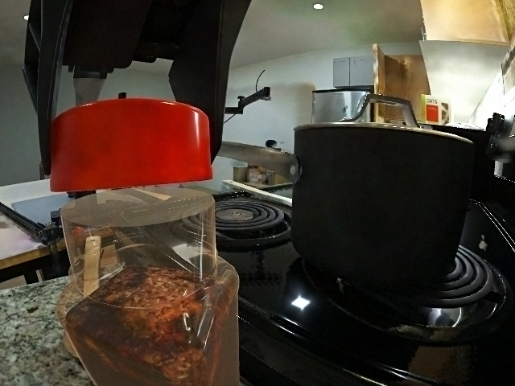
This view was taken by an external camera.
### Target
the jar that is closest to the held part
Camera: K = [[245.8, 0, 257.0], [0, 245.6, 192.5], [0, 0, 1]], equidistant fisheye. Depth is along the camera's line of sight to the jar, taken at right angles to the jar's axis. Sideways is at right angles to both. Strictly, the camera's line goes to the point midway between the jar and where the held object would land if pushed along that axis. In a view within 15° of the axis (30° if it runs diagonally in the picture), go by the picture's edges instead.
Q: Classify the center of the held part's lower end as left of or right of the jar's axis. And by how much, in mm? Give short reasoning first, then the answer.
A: Bottom at (131, 184), jar at (136, 200)
Gap along the axis ≈ 4.0 mm
Pushed straight on, it lands at (132, 196)
Its miss has a component of 4.1 px left
Scale that way ≈ 2.89 px/mm
Offset = 4.1 / 2.89 = 1.4 mm
Answer: 1.4 mm left
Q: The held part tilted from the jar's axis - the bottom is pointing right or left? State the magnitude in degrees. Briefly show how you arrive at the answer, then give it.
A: Bottom at (131, 184)
20 mm back along its center line: (129, 126)
If it were straight, that would be at (131, 125)
The difference has a component of 1.4 px left
At about 2.83 px/mm, that's 1.4 / 2.83 = 0.5 mm
Its rear end leans asin(0.5 / 20) = 1° that way, so its bottom points right
Answer: 1 deg right
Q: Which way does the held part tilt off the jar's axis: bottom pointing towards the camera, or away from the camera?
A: towards
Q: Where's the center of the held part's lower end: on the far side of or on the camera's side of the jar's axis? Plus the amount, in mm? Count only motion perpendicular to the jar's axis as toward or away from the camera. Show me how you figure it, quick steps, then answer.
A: Bottom at (131, 184), jar at (136, 200)
Gap along the axis ≈ 4.0 mm
Pushed straight on, it lands at (132, 196)
Its miss has a component of 4.1 px away from the camera
Scale that way ≈ 0.63 px/mm
Offset = 4.1 / 0.63 = 6.5 mm
Answer: 6.5 mm to the far side
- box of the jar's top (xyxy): [59, 186, 214, 225]
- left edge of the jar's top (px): (61, 205)
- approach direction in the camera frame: [-0.04, 0.98, 0.19]
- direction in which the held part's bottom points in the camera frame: [0.05, 0.99, 0.09]
